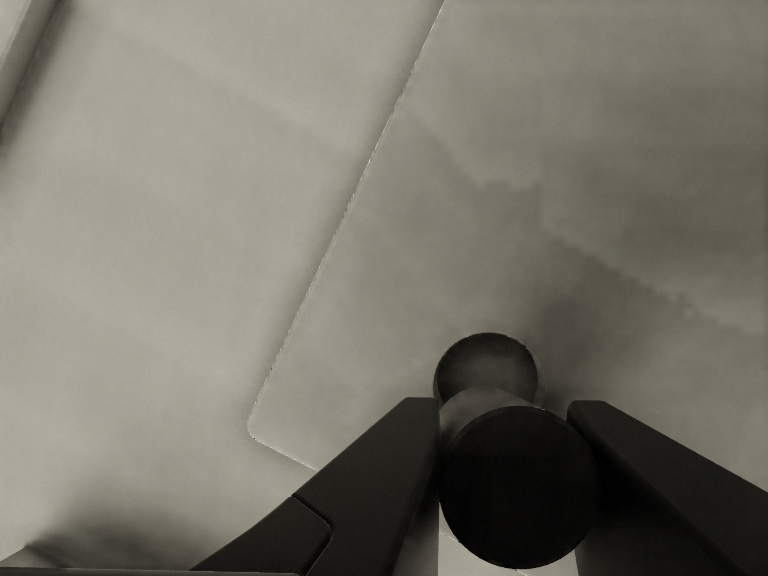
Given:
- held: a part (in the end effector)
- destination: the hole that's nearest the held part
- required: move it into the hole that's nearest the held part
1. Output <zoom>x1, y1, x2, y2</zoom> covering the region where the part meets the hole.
<zoom>340, 246, 670, 576</zoom>
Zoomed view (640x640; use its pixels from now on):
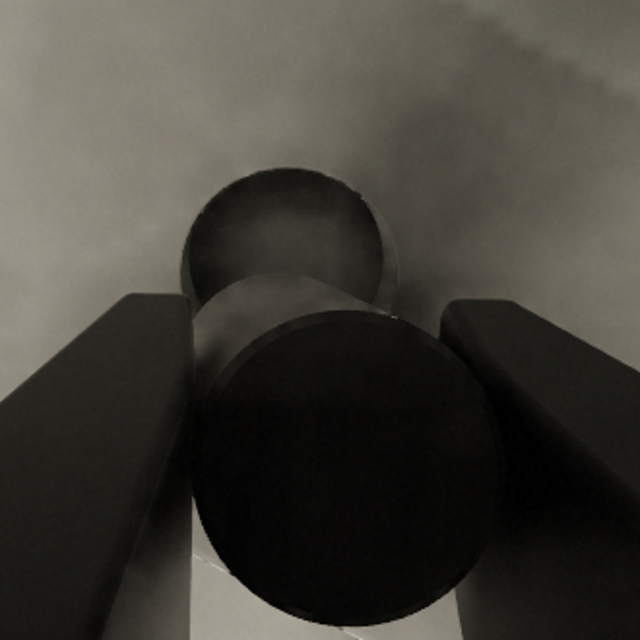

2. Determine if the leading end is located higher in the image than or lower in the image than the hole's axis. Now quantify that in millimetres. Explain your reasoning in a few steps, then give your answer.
Leading end at (279, 374), hole at (288, 274)
Gap along the axis ≈ 1.1 mm
Pushed straight in, it lands at (279, 372)
Its miss has a component of 98.1 px toward the bottom of the picture
Scale that way ≈ 12.64 px/mm
Offset = 98.1 / 12.64 = 7.8 mm
Final answer: Lower, 7.8 mm

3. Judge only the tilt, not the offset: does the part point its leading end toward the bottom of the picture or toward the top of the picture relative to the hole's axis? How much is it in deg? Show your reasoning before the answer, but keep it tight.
Leading end at (279, 374)
30 mm back along its center line: (314, 422)
If it were straight, that would be at (285, 453)
The difference has a component of 31.5 px toward the top of the picture
At about 16.25 px/mm, that's 31.5 / 16.25 = 1.9 mm
Its tail end leans asin(1.9 / 30) = 4° that way, so its leading end points toward the bottom of the picture
Final answer: Down, 4 deg

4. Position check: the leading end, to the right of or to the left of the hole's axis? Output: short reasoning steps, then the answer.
Leading end at (279, 374), hole at (288, 274)
Gap along the axis ≈ 1.1 mm
Pushed straight in, it lands at (279, 372)
Its miss has a component of 9.4 px to the left
Scale that way ≈ 12.71 px/mm
Offset = 9.4 / 12.71 = 0.7 mm
Final answer: Left
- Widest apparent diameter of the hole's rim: 214 px
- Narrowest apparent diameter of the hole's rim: 210 px
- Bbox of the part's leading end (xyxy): [177, 272, 381, 477]
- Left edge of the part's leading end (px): (177, 373)
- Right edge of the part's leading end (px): (381, 375)
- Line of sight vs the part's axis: 7 deg
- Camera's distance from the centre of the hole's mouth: 14.1 cm
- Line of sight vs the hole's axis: 6 deg
